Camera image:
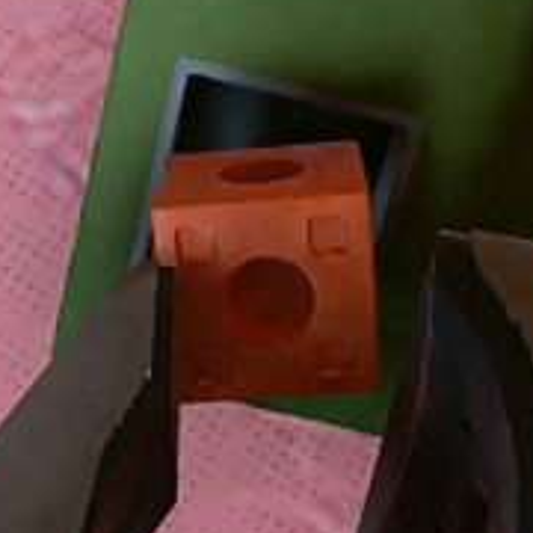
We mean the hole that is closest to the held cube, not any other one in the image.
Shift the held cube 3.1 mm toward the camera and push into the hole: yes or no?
No. Twist the held cube 19° clockwise, as seen from its tail end. Then make that move, and slide it straight in.
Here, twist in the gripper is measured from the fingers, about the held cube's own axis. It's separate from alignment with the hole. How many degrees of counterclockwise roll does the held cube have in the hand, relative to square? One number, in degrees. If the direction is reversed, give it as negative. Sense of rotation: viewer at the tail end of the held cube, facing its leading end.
8
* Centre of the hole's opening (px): x=271, y=206
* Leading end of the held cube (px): x=271, y=235
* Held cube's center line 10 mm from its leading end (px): x=270, y=266
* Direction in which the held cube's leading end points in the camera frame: [0.04, -0.27, 0.96]
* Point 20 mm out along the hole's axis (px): x=267, y=266
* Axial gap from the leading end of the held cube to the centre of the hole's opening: 0.7 mm
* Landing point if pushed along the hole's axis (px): x=271, y=233
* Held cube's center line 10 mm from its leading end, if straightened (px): x=270, y=265
